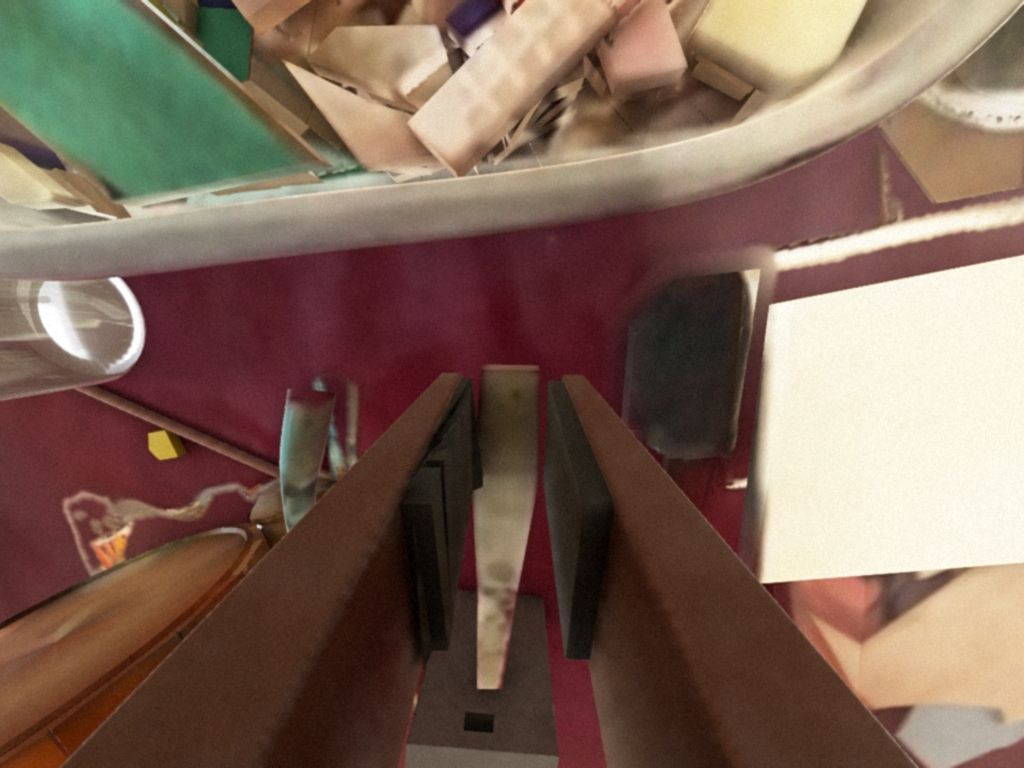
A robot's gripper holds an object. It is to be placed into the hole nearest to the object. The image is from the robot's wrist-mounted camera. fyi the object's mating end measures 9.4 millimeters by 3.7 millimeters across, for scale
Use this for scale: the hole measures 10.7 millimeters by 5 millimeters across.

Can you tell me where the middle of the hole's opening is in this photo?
[479, 722]
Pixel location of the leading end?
[489, 682]
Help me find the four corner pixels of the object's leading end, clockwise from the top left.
[477, 675], [502, 675], [502, 689], [476, 688]
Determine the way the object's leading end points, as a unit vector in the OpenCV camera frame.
[-0.06, 0.94, 0.35]
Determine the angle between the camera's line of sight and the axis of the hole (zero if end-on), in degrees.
29°
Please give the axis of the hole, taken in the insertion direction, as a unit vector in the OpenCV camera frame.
[-0.09, 0.97, 0.21]
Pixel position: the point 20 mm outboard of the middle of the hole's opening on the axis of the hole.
[483, 678]
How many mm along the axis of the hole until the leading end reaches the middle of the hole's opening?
14.4 mm
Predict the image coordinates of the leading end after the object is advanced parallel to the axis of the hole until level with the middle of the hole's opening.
[486, 712]
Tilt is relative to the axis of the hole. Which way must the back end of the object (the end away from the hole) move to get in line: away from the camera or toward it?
Away from the camera
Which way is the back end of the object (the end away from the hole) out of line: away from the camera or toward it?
Toward it
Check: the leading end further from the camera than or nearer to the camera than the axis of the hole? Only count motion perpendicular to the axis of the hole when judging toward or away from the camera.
Further
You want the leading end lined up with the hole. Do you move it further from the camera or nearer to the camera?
Nearer
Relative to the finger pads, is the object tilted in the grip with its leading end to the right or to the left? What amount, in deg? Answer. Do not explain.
Left, 3°
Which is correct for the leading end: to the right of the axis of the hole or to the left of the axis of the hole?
Right
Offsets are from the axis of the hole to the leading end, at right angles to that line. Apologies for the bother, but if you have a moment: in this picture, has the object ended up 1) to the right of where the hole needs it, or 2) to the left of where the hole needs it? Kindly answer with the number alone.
1
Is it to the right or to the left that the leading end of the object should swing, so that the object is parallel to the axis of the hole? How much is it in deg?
Left, 1°
